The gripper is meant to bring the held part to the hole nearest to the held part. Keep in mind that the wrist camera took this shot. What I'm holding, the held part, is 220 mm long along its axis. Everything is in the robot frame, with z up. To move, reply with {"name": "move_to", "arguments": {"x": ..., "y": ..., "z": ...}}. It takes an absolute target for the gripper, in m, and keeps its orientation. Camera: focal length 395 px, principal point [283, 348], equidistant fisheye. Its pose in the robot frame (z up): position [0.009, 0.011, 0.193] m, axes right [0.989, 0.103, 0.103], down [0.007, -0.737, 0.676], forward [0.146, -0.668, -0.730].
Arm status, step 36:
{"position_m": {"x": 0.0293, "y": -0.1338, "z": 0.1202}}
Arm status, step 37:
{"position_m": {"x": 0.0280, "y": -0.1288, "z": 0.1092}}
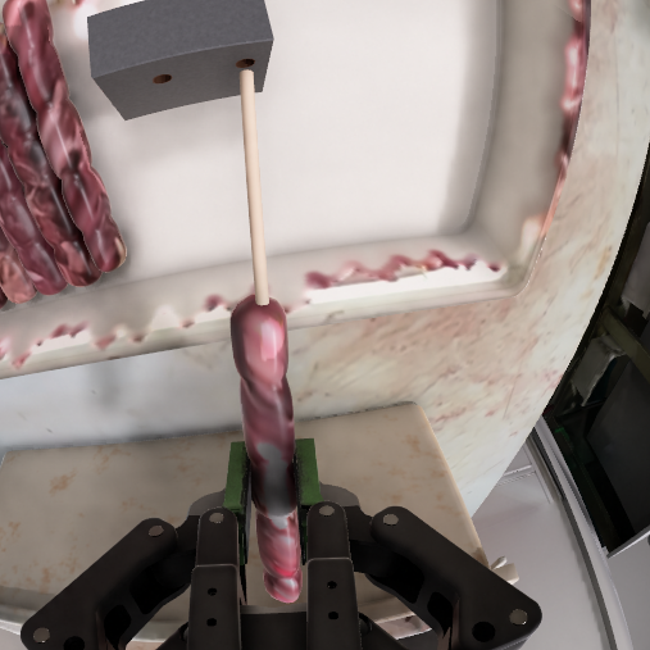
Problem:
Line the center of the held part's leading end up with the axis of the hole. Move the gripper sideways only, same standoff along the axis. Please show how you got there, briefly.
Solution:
Now at {"x": 0.0280, "y": -0.1288, "z": 0.1092}
Move by {"x": 0.0003, "y": 0.0000, "z": -0.0001}
x: 0.0280 + 0.0003 = 0.0283
y: -0.1288 + 0.0000 = -0.1288
z: 0.1092 - 0.0001 = 0.1091
Final answer: {"name": "move_to", "arguments": {"x": 0.0283, "y": -0.1288, "z": 0.1091}}
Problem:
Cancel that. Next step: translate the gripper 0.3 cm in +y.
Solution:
{"name": "move_to", "arguments": {"x": 0.0280, "y": -0.1258, "z": 0.1092}}
